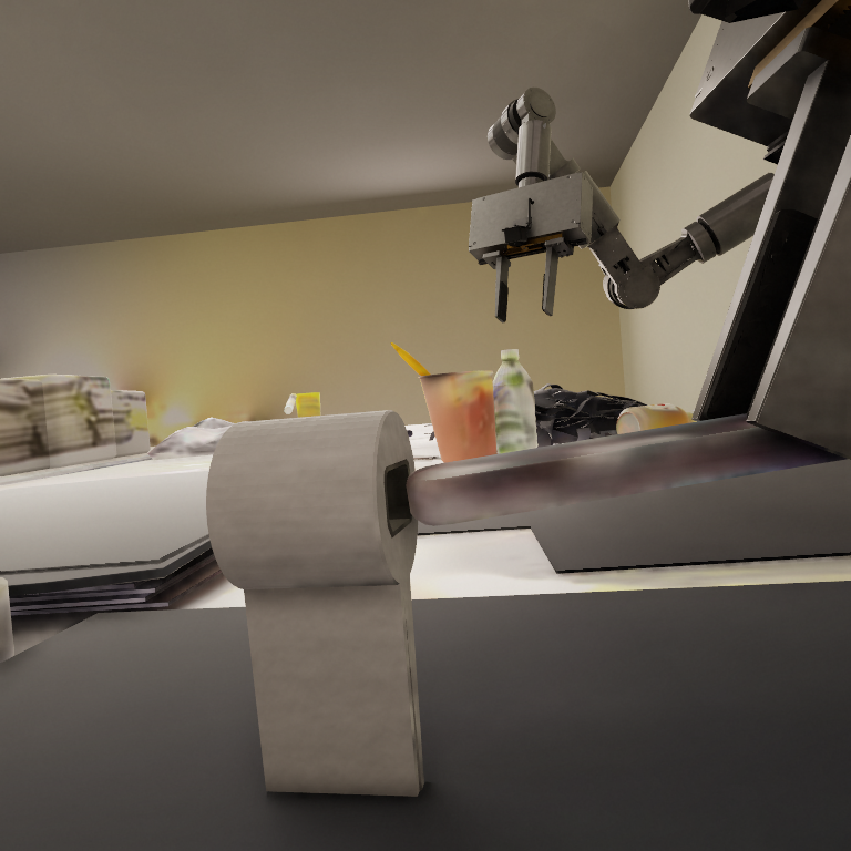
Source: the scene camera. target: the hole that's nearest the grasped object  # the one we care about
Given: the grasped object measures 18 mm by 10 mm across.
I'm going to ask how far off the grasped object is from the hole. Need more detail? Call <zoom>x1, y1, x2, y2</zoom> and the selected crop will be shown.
<zoom>300, 300, 670, 670</zoom>
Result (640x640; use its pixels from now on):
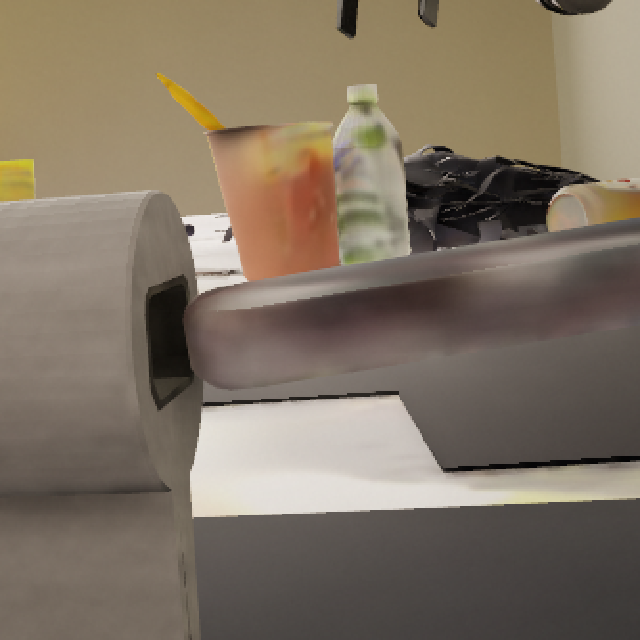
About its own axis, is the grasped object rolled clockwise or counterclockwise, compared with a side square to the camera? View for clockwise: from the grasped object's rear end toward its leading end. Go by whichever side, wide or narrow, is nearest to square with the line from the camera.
counterclockwise
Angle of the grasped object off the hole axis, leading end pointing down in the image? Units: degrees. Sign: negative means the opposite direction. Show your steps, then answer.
Leading end at (186, 342)
50 mm back along its center line: (576, 278)
If it were straight, that would be at (598, 319)
The difference has a component of 43.6 px up in the image
At about 8.21 px/mm, that's 43.6 / 8.21 = 5.3 mm
Its rear end leans asin(5.3 / 50) = 6° that way, so its leading end points down in the image
So: 6
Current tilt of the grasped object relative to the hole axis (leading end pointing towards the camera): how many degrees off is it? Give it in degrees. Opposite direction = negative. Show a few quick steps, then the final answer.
If it were straight, the grasped object would be seen about 77° from end-on
It's seen about 88° from end-on
Its rear end leans 88 - 77 = 11° farther from the camera, so its leading end points closer to the camera
So: 11
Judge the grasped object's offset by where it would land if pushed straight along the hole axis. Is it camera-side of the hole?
No.
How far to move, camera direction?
3.6 mm toward the camera.
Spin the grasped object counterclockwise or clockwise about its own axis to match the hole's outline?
clockwise
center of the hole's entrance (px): (171, 338)
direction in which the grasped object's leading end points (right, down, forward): [-0.99, 0.16, -0.01]
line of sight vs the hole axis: 76°
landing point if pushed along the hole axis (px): (178, 342)
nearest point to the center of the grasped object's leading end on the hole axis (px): (179, 338)
